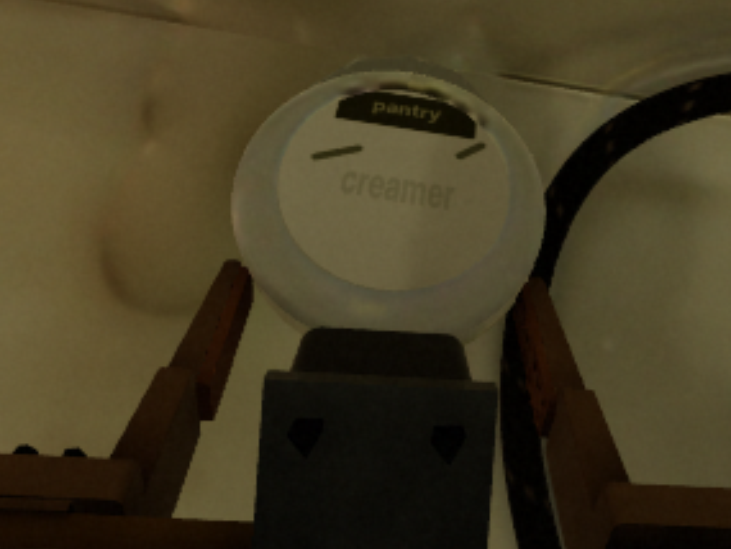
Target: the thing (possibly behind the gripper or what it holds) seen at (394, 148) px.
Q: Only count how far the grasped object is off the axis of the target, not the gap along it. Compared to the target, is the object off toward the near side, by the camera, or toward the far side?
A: Toward the near side, 28.2 mm.
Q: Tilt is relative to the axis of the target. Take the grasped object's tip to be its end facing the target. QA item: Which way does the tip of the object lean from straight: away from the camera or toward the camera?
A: The tip leans 11° toward the camera.
